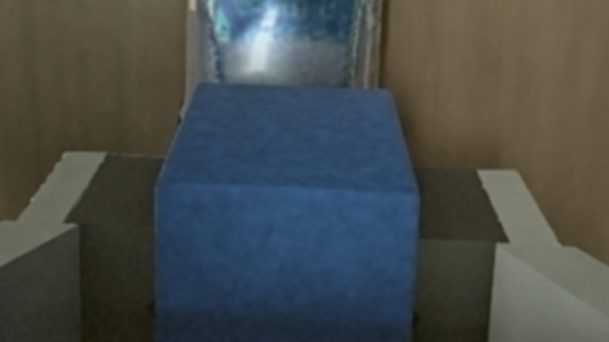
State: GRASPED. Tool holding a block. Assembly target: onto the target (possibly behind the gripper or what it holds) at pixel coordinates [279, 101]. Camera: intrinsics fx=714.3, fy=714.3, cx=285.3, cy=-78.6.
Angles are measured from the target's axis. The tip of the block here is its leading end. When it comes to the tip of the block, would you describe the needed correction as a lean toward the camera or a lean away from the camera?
Toward
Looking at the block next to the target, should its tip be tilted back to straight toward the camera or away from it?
Its tip should be tilted back toward the camera.
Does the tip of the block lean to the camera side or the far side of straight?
It leans to the far side, by 1.8°.
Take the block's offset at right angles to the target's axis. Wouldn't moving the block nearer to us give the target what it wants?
Yes
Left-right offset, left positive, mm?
-2.3 mm
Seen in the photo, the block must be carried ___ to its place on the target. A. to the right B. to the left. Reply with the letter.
B
